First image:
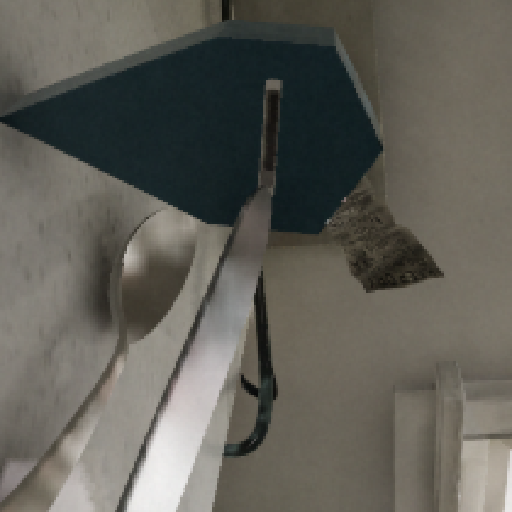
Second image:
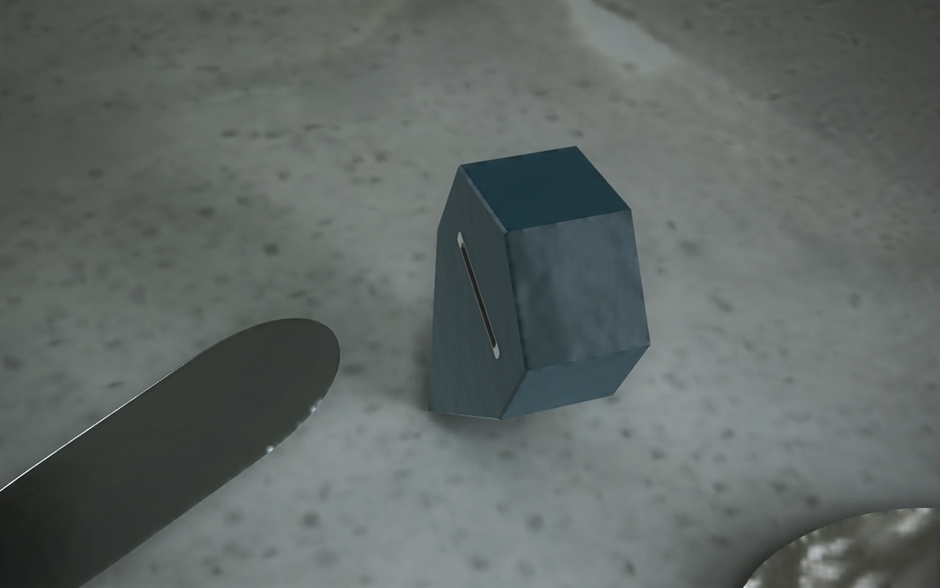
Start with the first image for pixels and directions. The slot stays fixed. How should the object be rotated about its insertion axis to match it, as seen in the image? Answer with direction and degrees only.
clockwise 3 degrees

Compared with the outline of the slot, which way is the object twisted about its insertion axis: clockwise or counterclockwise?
It's twisted counterclockwise.

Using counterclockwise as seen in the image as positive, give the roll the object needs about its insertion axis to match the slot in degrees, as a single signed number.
-3

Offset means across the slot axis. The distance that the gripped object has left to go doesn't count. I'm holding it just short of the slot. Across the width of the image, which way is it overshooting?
To the right.

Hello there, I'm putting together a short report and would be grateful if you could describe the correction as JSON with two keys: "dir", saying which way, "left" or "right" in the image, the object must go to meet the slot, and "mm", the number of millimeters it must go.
{"dir": "left", "mm": 2}

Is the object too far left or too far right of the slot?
right

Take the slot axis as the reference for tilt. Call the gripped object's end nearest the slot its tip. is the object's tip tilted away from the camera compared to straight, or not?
no

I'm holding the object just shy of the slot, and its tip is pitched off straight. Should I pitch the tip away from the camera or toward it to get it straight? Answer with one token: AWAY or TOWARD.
AWAY

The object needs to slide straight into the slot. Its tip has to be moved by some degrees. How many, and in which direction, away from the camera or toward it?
22 degrees, away from the camera.

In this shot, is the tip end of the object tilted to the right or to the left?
It's tilted to the right.

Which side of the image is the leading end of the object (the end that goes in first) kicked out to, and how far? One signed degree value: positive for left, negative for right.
-6°

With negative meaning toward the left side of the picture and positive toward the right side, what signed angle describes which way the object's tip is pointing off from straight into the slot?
+6°

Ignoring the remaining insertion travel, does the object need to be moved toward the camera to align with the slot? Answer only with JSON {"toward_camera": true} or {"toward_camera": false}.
{"toward_camera": true}

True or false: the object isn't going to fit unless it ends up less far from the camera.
True
